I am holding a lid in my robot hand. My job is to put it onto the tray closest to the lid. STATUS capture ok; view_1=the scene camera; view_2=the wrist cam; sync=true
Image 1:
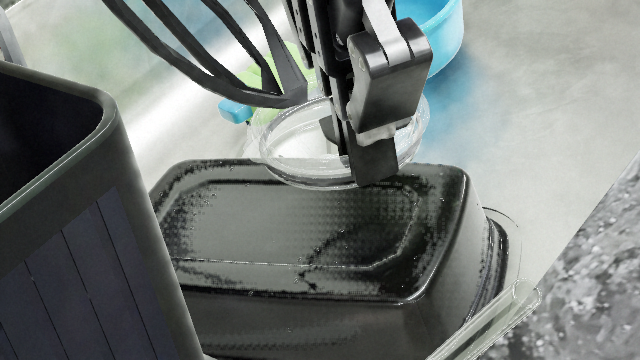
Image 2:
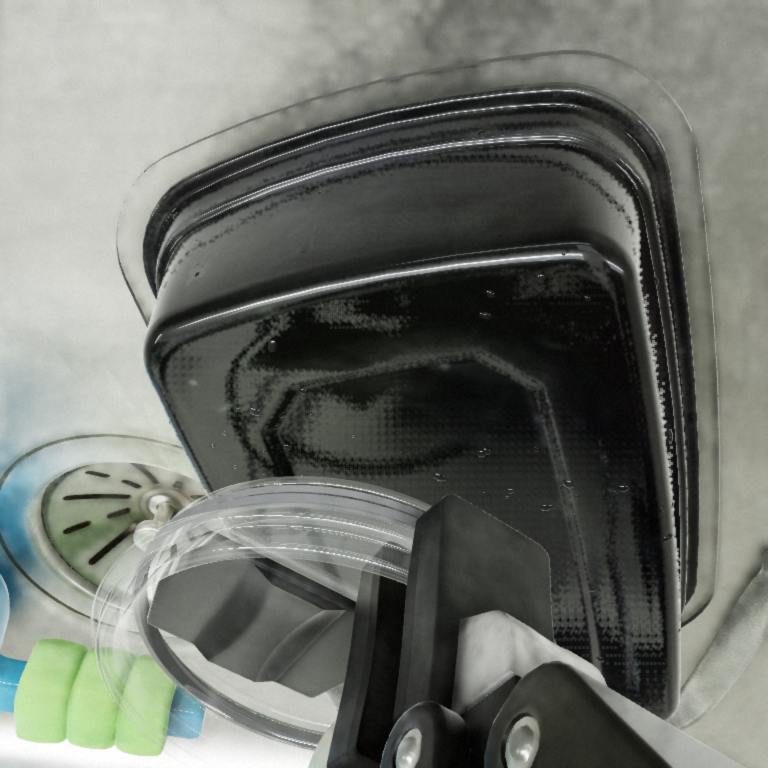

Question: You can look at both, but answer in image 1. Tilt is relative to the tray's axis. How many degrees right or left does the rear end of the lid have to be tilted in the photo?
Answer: 4° left.
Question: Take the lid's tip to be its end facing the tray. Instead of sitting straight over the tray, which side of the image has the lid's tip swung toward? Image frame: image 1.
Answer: Left
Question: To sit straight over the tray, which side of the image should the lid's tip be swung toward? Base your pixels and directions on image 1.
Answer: Right
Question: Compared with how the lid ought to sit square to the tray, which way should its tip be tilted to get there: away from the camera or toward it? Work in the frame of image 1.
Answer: Away from the camera
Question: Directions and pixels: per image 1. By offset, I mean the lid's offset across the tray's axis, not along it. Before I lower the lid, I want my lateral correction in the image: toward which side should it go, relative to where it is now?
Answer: The left.
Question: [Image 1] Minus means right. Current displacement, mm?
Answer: -39.1 mm
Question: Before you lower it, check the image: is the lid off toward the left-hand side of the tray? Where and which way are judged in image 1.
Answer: No
